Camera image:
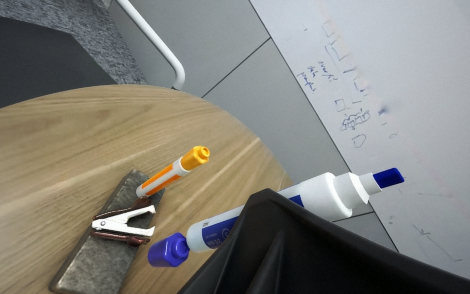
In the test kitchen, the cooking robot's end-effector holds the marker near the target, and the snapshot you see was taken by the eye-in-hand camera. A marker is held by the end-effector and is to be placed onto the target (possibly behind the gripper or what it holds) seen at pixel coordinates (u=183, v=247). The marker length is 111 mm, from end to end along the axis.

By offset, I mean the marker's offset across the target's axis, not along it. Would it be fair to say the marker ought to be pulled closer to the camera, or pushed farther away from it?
pulled
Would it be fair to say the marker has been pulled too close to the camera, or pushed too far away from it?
pushed
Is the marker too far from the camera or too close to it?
Too far from the camera, by 9 mm.
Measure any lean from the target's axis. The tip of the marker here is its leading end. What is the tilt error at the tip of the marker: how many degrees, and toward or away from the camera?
4° away from the camera
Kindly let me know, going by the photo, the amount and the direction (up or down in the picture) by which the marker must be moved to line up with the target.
Down, 3 mm
